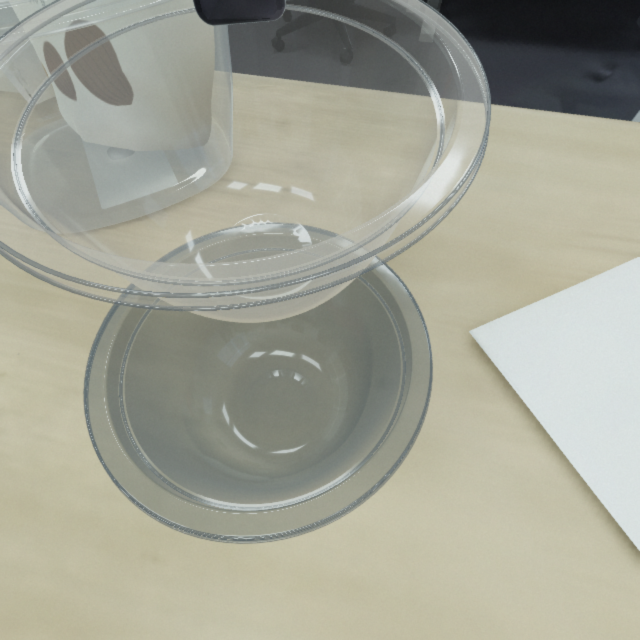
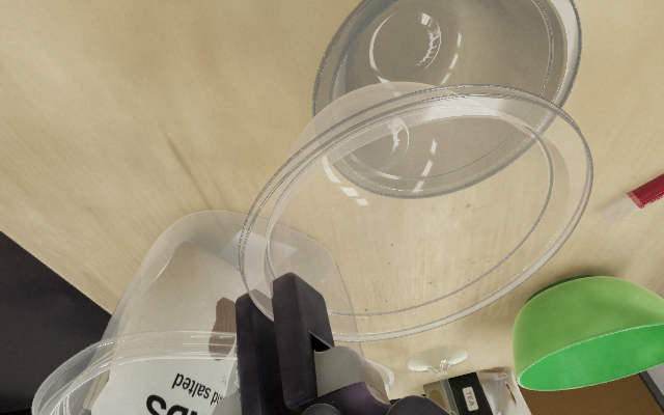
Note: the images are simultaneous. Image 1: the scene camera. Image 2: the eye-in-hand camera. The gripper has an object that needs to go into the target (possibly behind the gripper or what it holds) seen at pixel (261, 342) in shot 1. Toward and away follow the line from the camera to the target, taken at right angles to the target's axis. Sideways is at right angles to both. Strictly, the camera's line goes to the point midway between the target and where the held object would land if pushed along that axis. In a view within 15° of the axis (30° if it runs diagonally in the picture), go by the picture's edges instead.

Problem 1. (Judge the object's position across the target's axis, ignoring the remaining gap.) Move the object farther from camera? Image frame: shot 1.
No
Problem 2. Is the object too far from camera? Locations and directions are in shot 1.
Yes
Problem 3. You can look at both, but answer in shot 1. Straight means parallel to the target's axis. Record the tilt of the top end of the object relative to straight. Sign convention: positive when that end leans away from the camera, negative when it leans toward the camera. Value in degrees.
-5.4°
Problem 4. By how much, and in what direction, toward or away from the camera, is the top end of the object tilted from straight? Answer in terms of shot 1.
5.4° toward the camera
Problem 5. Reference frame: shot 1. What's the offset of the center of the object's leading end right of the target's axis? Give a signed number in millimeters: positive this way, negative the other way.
7.5
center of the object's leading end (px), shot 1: (265, 250)
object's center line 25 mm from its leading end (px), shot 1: (252, 190)
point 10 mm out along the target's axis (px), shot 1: (255, 323)
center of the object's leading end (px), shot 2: (368, 147)
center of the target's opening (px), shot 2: (444, 107)
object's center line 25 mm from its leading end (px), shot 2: (388, 189)
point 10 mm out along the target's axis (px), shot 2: (453, 122)
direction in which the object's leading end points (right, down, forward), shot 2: [-0.19, -0.68, 0.71]
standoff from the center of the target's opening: 4.2 mm
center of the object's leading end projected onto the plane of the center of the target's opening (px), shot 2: (367, 140)
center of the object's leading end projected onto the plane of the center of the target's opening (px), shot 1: (267, 259)
